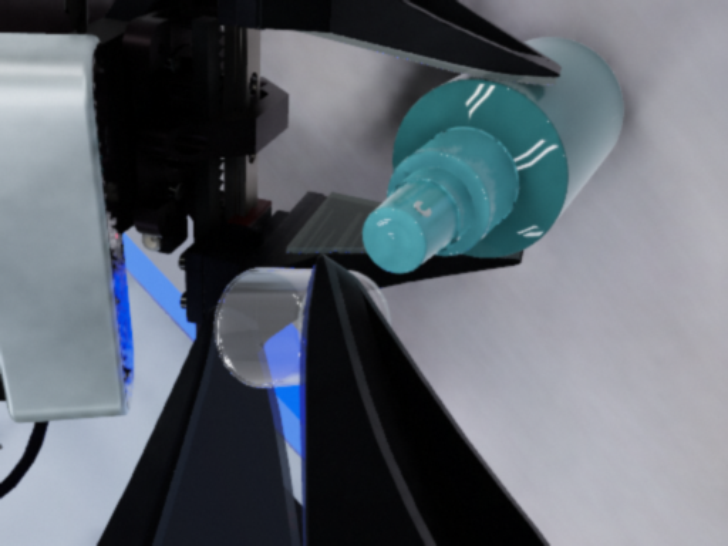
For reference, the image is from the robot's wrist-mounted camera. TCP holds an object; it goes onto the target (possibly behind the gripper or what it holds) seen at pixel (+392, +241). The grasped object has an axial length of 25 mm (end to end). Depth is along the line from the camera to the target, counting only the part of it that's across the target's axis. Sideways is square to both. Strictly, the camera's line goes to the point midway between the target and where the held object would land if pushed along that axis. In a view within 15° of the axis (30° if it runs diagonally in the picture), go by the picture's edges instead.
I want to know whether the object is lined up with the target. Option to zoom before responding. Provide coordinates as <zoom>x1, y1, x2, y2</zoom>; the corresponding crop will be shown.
<zoom>200, 110, 610, 520</zoom>
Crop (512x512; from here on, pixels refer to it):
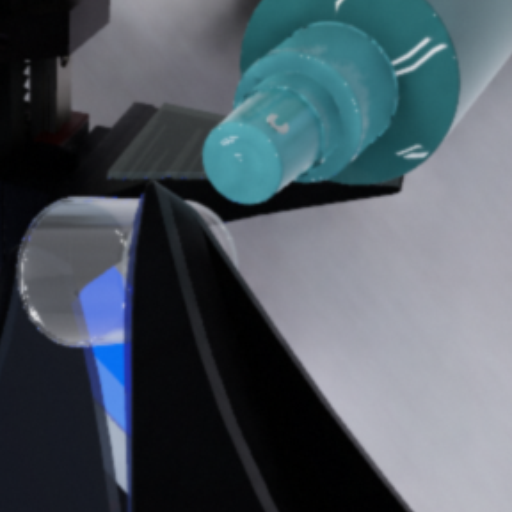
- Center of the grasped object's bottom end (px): (179, 268)
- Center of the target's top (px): (240, 164)
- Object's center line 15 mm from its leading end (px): (119, 270)
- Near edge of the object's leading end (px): (230, 232)
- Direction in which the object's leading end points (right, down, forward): [0.52, 0.04, 0.85]
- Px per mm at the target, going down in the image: 6.2
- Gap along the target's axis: 20.6 mm
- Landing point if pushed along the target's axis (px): (239, 212)
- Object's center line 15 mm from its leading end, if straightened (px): (125, 318)
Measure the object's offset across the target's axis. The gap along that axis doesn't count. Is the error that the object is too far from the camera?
Yes
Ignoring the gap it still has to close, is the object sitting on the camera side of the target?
No
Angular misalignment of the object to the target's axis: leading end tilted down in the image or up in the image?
Down
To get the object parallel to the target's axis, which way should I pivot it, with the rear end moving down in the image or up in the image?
Down
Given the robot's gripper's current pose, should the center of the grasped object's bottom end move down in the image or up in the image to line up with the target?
Up
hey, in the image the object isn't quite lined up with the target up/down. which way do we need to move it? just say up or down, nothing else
up
